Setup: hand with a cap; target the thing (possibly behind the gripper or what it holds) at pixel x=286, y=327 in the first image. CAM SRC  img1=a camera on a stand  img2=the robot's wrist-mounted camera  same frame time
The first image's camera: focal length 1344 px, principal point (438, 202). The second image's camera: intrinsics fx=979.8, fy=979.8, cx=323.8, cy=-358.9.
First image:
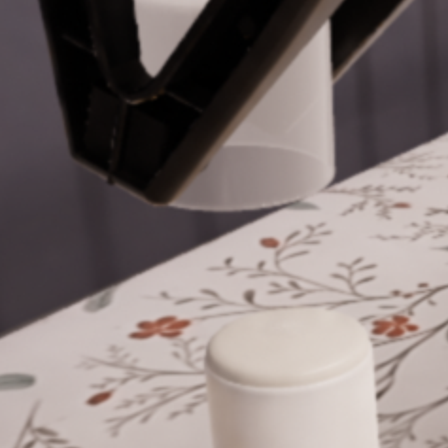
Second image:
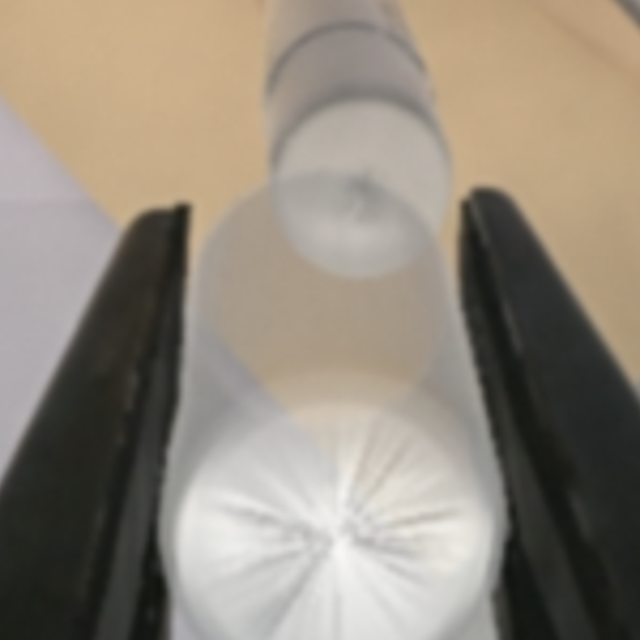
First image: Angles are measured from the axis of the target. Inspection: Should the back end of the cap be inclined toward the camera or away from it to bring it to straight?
The back end should be inclined 2° away from the camera.
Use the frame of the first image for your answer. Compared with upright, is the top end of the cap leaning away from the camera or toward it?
toward
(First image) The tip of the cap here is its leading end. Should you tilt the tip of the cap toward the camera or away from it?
toward
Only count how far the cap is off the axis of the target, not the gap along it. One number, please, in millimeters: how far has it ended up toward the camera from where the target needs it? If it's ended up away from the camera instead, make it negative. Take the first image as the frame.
+4.1 mm
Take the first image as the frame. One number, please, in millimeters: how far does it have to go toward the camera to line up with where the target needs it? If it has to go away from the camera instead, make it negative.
-4.1 mm
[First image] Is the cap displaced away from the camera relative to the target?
No
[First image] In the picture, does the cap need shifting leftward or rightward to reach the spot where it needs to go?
It needs shifting rightward.
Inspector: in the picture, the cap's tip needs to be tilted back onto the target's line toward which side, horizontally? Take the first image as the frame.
Right
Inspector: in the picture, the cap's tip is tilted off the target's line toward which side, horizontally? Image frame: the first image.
Left
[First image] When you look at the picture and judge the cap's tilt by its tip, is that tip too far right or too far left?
The tip is too far left.
